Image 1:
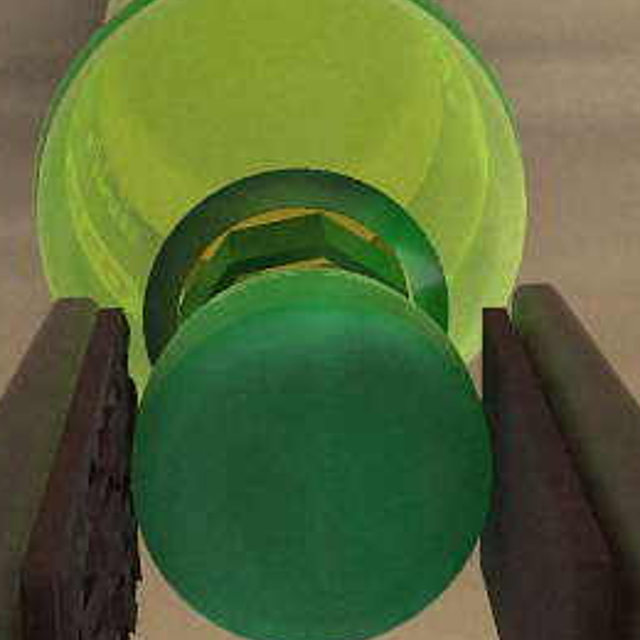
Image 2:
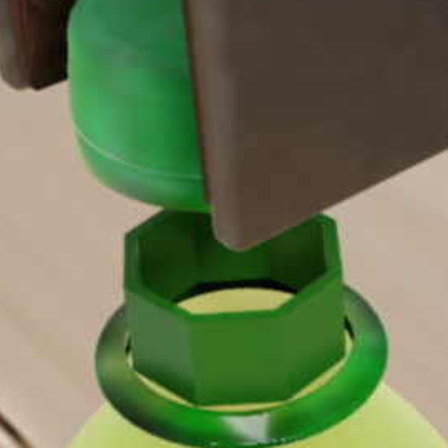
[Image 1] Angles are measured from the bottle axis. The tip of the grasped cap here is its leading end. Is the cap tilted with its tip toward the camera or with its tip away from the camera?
It's tilted 4° with its tip away from the camera.
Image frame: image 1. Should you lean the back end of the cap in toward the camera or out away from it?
away
